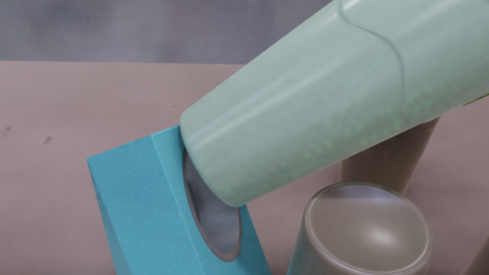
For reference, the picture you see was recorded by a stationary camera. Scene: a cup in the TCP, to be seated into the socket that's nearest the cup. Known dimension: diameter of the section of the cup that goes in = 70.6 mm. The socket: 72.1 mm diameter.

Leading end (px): (211, 159)
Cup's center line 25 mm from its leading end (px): (245, 139)
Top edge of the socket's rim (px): (197, 141)
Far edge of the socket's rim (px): (232, 188)
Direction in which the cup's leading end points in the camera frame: [-0.83, 0.49, 0.27]
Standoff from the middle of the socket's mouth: 0.0070 m
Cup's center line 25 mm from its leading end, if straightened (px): (248, 146)
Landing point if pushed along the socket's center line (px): (201, 162)
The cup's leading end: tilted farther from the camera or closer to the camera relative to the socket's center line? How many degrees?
1° closer
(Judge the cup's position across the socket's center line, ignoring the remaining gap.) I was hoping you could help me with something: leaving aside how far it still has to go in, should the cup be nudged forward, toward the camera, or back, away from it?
back
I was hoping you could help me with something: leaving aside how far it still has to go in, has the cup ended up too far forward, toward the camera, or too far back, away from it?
forward
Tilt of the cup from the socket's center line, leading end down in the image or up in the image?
Down
